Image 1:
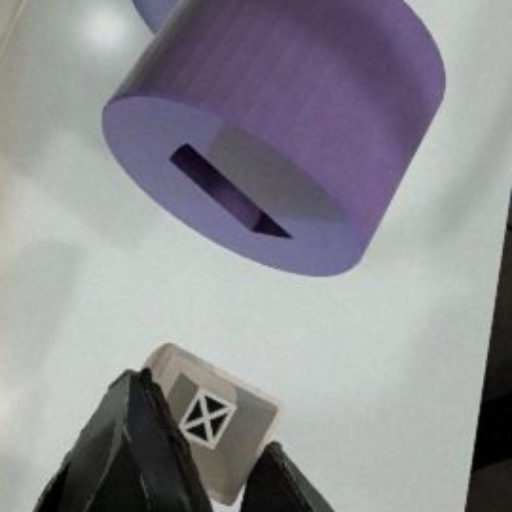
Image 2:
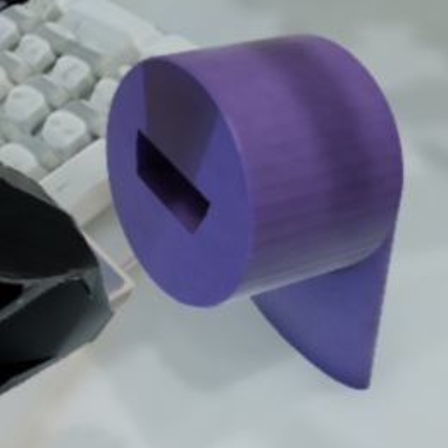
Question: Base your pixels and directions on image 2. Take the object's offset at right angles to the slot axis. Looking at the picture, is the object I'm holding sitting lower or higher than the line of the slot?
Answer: lower
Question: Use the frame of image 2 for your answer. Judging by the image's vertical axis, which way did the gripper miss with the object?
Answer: Down
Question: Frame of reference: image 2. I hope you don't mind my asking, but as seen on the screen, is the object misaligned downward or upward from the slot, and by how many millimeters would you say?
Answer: Downward, 9.0 mm
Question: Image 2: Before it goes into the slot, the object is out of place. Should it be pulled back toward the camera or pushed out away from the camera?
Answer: Pushed out
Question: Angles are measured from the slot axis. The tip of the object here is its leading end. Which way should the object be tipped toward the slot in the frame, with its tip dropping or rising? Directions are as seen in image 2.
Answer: dropping
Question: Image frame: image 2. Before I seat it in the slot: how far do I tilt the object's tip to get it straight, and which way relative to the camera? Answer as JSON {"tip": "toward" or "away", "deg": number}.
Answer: {"tip": "away", "deg": 3}
